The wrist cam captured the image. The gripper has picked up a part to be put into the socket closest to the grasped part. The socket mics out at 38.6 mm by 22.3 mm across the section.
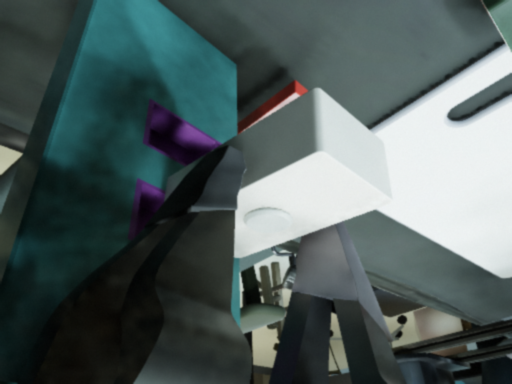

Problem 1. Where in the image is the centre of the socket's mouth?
(182, 228)
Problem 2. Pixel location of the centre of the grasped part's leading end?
(201, 220)
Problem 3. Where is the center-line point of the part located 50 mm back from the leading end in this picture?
(301, 174)
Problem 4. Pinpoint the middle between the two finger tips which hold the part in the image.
(275, 183)
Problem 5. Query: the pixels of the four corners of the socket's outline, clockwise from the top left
(142, 183), (220, 220), (220, 269), (134, 237)
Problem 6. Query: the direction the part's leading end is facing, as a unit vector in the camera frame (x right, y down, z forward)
[-0.71, 0.33, 0.62]
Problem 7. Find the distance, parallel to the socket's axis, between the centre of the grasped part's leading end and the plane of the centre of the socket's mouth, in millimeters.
3 mm
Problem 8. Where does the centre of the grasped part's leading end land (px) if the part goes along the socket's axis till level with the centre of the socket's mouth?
(197, 222)
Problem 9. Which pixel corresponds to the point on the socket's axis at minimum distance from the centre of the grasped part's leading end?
(187, 225)
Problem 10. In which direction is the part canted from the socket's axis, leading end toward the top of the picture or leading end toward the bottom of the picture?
Up
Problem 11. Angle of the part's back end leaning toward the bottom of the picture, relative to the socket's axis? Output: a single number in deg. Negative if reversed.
3
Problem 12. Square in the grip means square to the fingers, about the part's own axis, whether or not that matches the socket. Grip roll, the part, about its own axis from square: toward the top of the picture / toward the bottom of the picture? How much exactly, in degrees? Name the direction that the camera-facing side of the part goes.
Down, 7 deg
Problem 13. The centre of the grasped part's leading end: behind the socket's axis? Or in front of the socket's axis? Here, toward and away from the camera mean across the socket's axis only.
Behind
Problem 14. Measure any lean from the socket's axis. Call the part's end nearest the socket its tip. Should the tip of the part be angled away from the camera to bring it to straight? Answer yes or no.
no
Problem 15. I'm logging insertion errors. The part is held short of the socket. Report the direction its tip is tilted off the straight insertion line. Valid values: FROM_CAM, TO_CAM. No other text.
FROM_CAM
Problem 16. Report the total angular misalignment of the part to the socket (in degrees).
6 deg
